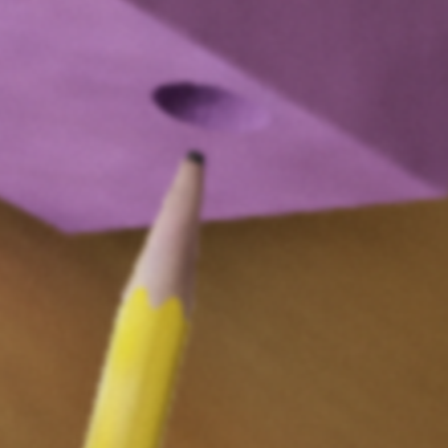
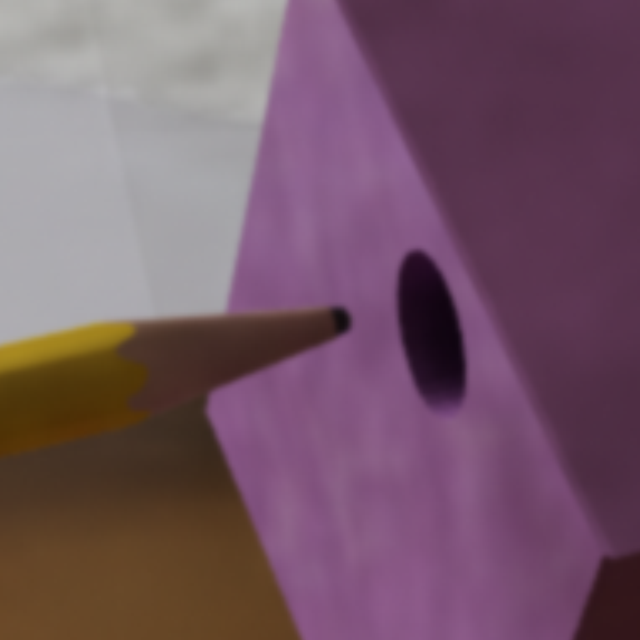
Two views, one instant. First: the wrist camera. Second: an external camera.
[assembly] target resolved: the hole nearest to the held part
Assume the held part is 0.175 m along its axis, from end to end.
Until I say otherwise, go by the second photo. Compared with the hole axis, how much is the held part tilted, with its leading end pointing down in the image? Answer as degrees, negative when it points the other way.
0

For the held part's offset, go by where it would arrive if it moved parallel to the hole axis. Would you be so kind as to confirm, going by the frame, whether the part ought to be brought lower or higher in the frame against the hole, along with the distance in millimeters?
Lower, 2 mm
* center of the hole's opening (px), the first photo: (210, 108)
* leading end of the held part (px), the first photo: (197, 151)
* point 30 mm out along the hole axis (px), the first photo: (140, 392)
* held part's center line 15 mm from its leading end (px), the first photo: (159, 293)
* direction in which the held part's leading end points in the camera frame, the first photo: [0.22, -0.90, 0.38]
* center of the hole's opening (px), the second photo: (431, 335)
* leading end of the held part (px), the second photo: (351, 318)
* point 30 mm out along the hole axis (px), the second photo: (19, 431)
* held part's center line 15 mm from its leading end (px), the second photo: (146, 367)
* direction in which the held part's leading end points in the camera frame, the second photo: [0.91, -0.19, 0.37]
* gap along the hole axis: 0.006 m
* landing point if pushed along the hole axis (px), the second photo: (425, 301)
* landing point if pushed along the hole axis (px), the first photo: (210, 99)
